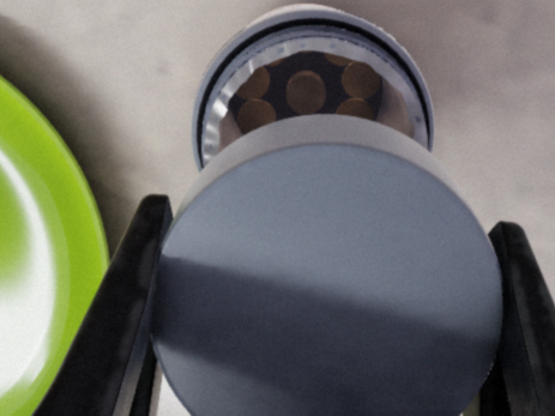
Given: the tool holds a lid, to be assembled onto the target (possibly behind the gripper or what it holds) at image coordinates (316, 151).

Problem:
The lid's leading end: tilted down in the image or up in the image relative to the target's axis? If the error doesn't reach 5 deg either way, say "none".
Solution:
none

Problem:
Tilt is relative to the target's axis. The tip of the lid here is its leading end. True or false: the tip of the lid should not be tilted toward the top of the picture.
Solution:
True

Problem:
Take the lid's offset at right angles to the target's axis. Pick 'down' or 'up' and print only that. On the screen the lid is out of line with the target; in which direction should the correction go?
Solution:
up

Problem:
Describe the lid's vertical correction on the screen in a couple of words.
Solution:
Move it up

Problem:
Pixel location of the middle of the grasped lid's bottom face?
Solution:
(324, 267)

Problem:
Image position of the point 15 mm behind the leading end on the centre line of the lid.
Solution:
(326, 308)

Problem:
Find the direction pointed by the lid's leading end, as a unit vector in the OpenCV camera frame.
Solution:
[-0.01, -0.22, 0.98]

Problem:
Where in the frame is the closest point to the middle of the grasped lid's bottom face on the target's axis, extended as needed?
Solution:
(321, 177)

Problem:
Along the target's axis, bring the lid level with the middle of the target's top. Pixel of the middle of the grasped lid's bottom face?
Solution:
(319, 228)
